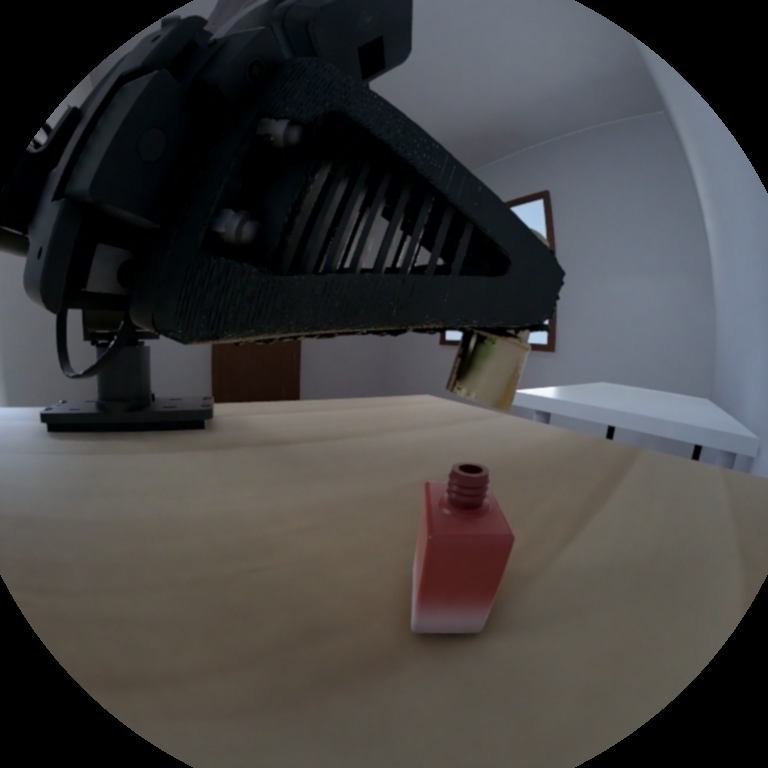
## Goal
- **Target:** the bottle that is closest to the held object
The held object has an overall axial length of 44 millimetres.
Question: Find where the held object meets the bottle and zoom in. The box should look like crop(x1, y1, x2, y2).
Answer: crop(360, 280, 610, 530)
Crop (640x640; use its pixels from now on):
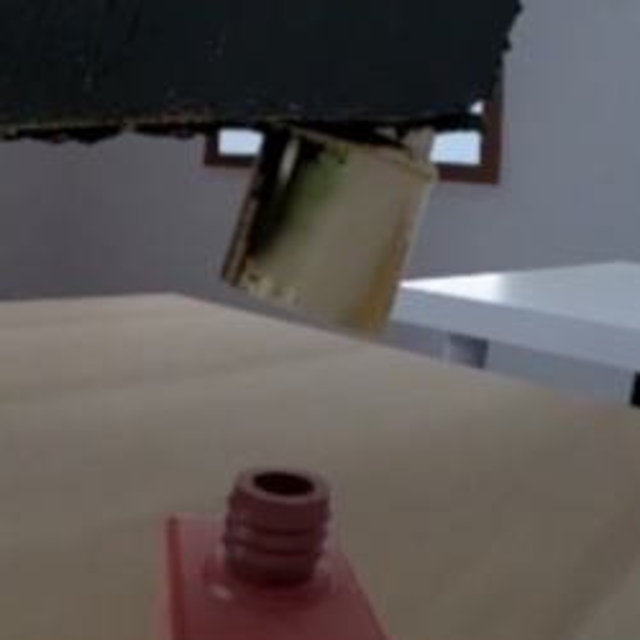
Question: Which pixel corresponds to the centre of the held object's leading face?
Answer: (301, 303)
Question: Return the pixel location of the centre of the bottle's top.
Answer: (283, 483)
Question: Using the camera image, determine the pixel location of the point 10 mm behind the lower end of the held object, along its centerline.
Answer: (333, 204)
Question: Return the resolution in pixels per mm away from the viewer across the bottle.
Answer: 3.6
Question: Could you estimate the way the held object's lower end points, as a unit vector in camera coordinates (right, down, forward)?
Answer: [-0.28, 0.95, 0.15]
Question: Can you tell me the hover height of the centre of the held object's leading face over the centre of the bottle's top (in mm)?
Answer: 18.7
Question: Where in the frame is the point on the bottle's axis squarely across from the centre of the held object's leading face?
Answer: (305, 304)
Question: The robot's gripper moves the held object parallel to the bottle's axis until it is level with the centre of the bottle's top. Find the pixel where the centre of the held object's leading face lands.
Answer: (279, 482)
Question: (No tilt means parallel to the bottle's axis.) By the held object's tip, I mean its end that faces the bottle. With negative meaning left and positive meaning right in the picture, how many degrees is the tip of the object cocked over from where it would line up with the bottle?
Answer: -13°
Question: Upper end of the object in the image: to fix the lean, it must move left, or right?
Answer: left
